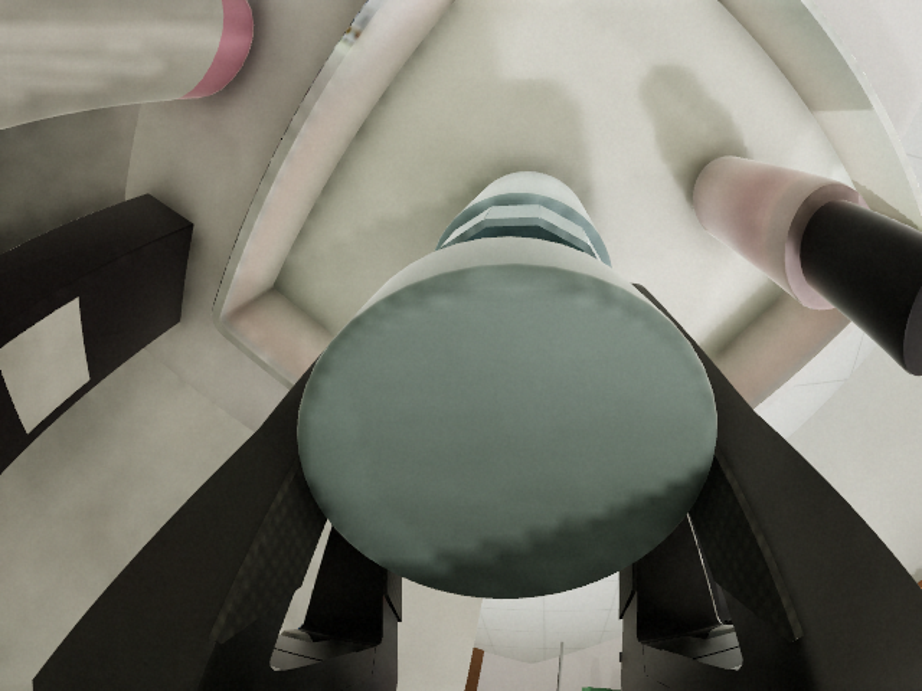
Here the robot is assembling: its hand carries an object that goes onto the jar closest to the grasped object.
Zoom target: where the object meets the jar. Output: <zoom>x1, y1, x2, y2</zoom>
<zoom>260, 100, 780, 620</zoom>
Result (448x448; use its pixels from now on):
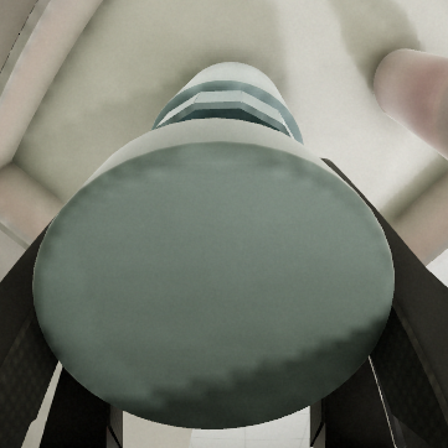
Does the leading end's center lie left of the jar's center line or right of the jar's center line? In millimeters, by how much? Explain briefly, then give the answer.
Leading end at [212, 261], jar at [221, 183]
Gap along the axis ≈ 26.6 mm
Pushed straight on, it lands at [224, 184]
Its miss has a component of 2.6 px right
Scale that way ≈ 4.71 px/mm
Offset = 2.6 / 4.71 = 0.6 mm
Final answer: 0.6 mm right
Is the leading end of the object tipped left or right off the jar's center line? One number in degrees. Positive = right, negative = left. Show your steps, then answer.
Leading end at [212, 261]
10 mm back along its center line: [213, 305]
If it were straight, that would be at [205, 310]
The difference has a component of 7.9 px right
At about 8.15 px/mm, that's 7.9 / 8.15 = 1.0 mm
Its tail end leans asin(1.0 / 10) = 6° that way, so its leading end points left
Final answer: -6
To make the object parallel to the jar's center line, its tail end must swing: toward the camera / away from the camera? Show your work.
If it were straight, the object would be seen about 38° from end-on
It's seen about 33° from end-on
Its tail end leans 38 - 33 = 5° toward the camera, so its leading end points away from the camera
Final answer: Away
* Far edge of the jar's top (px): [211, 251]
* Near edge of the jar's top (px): [232, 100]
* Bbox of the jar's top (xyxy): [140, 101, 305, 251]
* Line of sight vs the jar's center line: 25°
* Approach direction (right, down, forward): [0.19, -0.49, 0.85]
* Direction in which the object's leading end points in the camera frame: [0.08, -0.41, 0.91]
